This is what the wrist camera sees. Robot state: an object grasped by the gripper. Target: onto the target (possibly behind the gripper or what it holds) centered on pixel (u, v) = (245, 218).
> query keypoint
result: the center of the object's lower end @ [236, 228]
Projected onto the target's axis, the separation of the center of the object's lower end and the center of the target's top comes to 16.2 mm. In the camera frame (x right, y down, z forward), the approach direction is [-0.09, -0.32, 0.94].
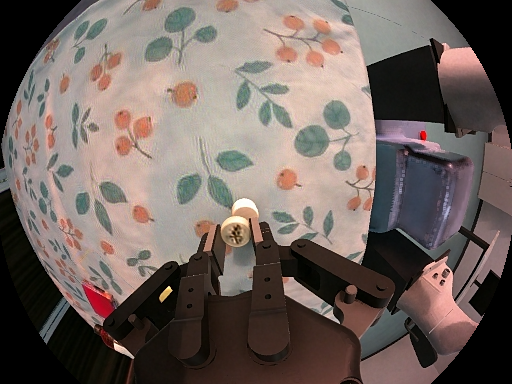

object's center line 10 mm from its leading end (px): [236, 235]
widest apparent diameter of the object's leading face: 30 px
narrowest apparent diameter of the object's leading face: 26 px
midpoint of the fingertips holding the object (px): [236, 235]
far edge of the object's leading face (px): [237, 241]
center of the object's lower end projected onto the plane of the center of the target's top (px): [236, 219]

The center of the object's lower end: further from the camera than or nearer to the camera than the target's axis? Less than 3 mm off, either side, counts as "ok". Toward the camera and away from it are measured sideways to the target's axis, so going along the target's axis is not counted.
ok

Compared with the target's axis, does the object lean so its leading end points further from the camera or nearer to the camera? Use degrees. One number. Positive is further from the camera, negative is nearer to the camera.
1.9

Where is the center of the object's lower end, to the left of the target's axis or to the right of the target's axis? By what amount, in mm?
left, 7.6 mm

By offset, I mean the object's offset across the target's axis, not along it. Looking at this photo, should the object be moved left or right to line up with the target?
It should be moved right.
